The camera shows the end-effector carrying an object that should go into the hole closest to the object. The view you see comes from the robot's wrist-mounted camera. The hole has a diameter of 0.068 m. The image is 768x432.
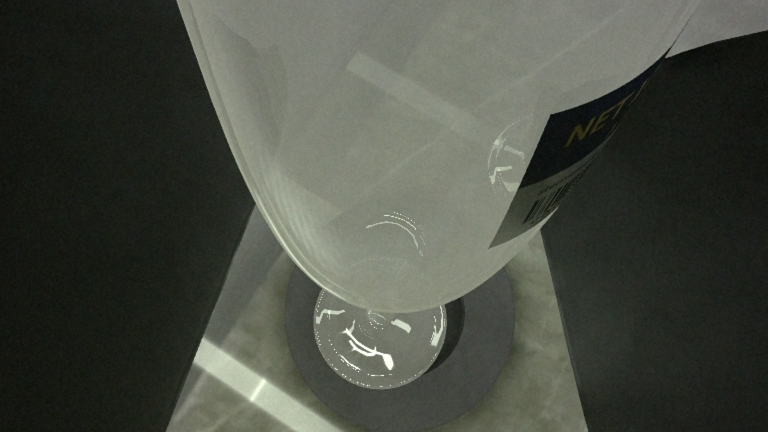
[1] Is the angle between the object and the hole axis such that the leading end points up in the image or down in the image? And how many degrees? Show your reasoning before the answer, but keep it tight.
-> Leading end at (380, 318)
50 mm back along its center line: (383, 295)
If it were straight, that would be at (377, 326)
The difference has a component of 30.3 px up in the image
At about 2.55 px/mm, that's 30.3 / 2.55 = 11.9 mm
Its rear end leans asin(11.9 / 50) = 14° that way, so its leading end points down in the image
Answer: Down, 14°
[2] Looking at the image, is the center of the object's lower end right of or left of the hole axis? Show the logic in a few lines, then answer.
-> Leading end at (380, 318), hole at (399, 311)
Gap along the axis ≈ 7.9 mm
Pushed straight in, it lands at (380, 318)
Its miss has a component of 18.8 px left
Scale that way ≈ 1.92 px/mm
Offset = 18.8 / 1.92 = 9.8 mm
Answer: Left
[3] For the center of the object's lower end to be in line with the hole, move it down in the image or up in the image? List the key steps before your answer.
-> Leading end at (380, 318), hole at (399, 311)
Gap along the axis ≈ 7.9 mm
Pushed straight in, it lands at (380, 318)
Its miss has a component of 7.0 px down in the image
Scale that way ≈ 1.96 px/mm
Offset = 7.0 / 1.96 = 3.6 mm
Answer: Up
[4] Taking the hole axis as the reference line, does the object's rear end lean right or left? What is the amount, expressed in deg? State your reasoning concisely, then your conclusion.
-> Leading end at (380, 318)
50 mm back along its center line: (383, 295)
If it were straight, that would be at (377, 326)
The difference has a component of 6.0 px right
At about 2.5 px/mm, that's 6.0 / 2.5 = 2.4 mm
Its rear end leans asin(2.4 / 50) = 3° that way, so its leading end points left
Answer: Right, 3°
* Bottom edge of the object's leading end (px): (380, 389)
